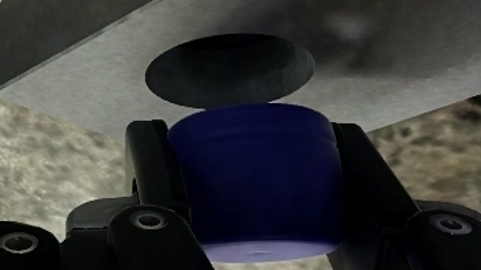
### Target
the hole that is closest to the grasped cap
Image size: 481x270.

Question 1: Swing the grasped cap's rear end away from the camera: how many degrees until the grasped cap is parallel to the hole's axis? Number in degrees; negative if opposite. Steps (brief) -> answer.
Leading end at (246, 125)
20 mm back along its center line: (257, 234)
If it were straight, that would be at (256, 231)
The difference has a component of 4.0 px away from the camera
At about 1.63 px/mm, that's 4.0 / 1.63 = 2.5 mm
Its rear end leans asin(2.5 / 20) = 7° that way, so its leading end points toward the camera
Final answer: -7
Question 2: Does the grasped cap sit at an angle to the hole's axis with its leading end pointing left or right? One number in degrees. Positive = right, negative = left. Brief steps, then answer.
Leading end at (246, 125)
20 mm back along its center line: (257, 234)
If it were straight, that would be at (256, 231)
The difference has a component of 0.2 px right
At about 5.85 px/mm, that's 0.2 / 5.85 = 0.0 mm
Its rear end leans asin(0.0 / 20) = 0° that way
Final answer: 0
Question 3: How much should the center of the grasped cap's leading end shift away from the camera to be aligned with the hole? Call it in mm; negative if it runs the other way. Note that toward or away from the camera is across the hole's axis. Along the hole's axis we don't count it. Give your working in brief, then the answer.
Leading end at (246, 125), hole at (228, 74)
Gap along the axis ≈ 11.1 mm
Pushed straight in, it lands at (241, 72)
Its miss has a component of 1.7 px toward the camera
Scale that way ≈ 2.34 px/mm
Offset = 1.7 / 2.34 = 0.7 mm
Final answer: 0.7
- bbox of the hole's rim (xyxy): [144, 33, 315, 109]
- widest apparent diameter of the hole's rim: 171 px
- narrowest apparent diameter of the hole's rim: 75 px
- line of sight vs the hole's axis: 63°
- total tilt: 7°
